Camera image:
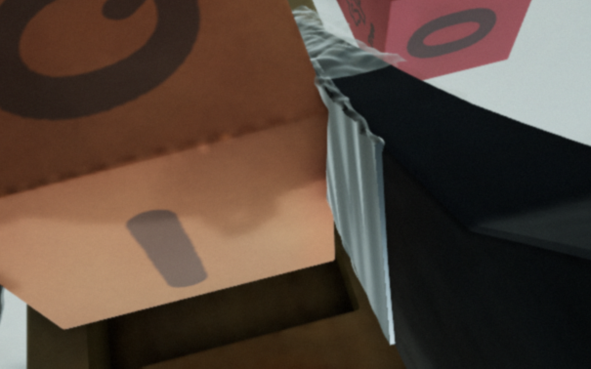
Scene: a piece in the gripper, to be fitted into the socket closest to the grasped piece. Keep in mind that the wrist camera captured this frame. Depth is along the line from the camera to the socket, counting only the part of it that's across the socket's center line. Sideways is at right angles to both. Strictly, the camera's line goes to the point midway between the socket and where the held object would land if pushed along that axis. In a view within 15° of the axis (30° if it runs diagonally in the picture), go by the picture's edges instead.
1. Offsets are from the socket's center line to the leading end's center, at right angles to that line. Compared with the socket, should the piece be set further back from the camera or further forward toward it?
Further forward

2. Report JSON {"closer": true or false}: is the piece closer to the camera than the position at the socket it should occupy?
{"closer": false}
